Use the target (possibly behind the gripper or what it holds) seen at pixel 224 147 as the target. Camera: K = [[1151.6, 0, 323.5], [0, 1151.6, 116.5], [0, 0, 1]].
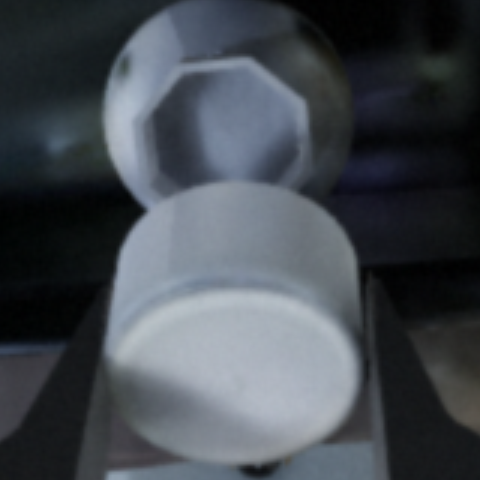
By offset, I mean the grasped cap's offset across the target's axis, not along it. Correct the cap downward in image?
No

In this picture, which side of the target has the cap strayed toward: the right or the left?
It has strayed toward the right.

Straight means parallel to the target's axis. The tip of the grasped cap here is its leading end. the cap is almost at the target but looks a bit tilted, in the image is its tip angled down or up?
its tip is angled up.

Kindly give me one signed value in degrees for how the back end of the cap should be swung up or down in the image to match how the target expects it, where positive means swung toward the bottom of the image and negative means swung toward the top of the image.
-27.7°

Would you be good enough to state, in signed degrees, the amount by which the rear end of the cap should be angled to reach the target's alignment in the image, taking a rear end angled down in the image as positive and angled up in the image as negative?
-27.7°
